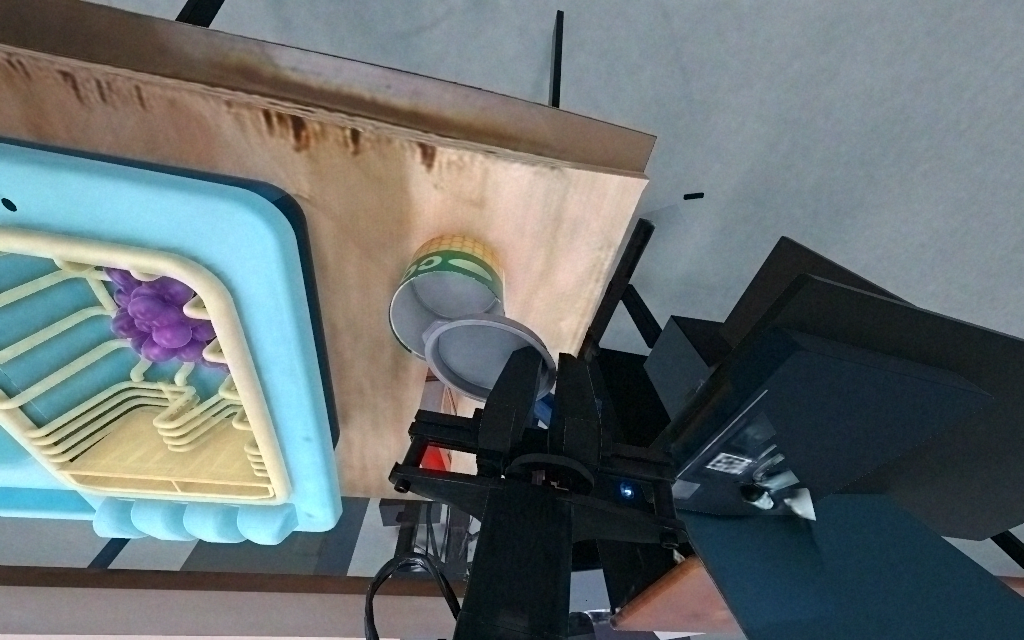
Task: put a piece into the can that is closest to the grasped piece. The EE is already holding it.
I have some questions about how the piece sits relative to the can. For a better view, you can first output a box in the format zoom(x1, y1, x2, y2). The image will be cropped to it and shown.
zoom(330, 190, 630, 490)
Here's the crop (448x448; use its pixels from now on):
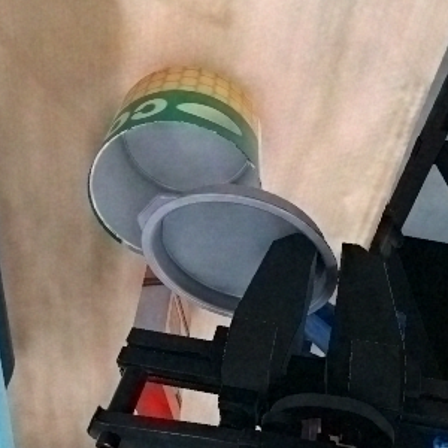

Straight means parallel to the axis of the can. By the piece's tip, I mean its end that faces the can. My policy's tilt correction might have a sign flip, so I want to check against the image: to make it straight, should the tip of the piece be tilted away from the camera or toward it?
The tip should be tilted away from the camera.

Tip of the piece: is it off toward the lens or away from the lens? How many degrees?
Toward the lens, 12°

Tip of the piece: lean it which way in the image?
Left

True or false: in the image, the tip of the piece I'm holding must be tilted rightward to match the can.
False
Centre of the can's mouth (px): (177, 196)
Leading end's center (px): (244, 245)
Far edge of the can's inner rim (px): (173, 257)
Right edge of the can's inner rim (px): (259, 205)
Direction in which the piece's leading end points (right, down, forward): [0.19, -0.70, 0.69]
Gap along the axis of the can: 29.1 mm
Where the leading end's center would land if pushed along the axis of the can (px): (245, 195)
